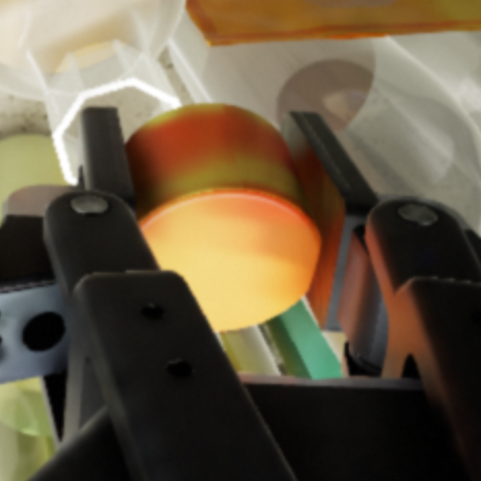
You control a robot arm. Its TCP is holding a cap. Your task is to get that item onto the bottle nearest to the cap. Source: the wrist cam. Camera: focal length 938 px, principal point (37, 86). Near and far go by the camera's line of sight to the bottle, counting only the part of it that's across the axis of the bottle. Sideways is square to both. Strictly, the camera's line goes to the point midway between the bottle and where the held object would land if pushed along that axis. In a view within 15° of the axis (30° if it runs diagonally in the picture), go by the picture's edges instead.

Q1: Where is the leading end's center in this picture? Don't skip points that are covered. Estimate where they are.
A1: (201, 171)
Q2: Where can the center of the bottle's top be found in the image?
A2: (121, 141)
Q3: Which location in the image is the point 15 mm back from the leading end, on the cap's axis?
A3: (213, 231)
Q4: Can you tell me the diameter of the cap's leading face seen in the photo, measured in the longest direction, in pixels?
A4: 178
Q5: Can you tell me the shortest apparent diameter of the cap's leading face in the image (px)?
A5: 133
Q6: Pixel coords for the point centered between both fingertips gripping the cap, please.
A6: (194, 156)
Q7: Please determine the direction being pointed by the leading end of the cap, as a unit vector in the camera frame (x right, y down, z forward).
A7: [0.02, -0.58, 0.82]
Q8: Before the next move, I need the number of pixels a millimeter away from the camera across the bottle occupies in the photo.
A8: 4.8
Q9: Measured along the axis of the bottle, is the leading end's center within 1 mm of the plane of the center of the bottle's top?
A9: No
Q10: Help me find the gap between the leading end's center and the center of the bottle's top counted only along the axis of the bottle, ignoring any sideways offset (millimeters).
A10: 11.4
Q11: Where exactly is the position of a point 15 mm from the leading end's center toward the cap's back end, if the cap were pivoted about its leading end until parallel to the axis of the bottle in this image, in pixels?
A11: (225, 217)
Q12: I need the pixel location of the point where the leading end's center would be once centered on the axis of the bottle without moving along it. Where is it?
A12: (133, 171)
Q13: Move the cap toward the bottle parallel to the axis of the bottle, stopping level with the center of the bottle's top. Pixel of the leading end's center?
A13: (186, 141)
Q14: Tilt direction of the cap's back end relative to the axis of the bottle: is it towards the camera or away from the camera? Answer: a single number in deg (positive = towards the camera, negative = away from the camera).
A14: -8
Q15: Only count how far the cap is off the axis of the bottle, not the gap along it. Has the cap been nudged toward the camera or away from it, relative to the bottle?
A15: Away from it
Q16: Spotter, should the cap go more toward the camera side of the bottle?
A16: Yes
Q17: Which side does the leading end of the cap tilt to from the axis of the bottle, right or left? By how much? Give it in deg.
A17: 10° right
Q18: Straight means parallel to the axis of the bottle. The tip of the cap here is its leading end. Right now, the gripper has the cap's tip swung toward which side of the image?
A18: Right
